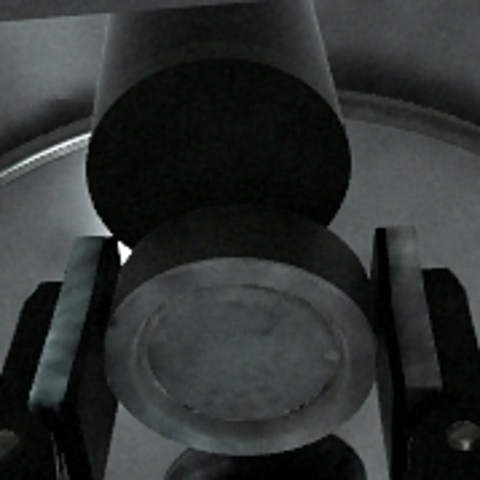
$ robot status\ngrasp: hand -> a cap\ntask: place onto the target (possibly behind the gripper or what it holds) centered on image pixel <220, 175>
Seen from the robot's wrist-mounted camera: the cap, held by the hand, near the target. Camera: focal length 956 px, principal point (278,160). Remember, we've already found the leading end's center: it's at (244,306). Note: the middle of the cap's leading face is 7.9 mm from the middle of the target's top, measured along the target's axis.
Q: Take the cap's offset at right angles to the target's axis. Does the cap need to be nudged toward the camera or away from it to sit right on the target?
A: Toward it

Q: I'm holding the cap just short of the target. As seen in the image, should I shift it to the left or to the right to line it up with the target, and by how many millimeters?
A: To the left, 2 mm

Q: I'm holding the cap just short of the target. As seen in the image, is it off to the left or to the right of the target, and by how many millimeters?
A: To the right, 2 mm

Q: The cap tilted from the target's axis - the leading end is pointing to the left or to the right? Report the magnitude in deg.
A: Right, 6°

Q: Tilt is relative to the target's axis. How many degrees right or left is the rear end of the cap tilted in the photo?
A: 6° left.
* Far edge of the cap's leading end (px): (251,394)
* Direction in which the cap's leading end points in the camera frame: [0.01, -0.57, 0.82]
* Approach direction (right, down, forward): [-0.09, -0.56, 0.82]
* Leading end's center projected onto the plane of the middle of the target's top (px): (241,273)
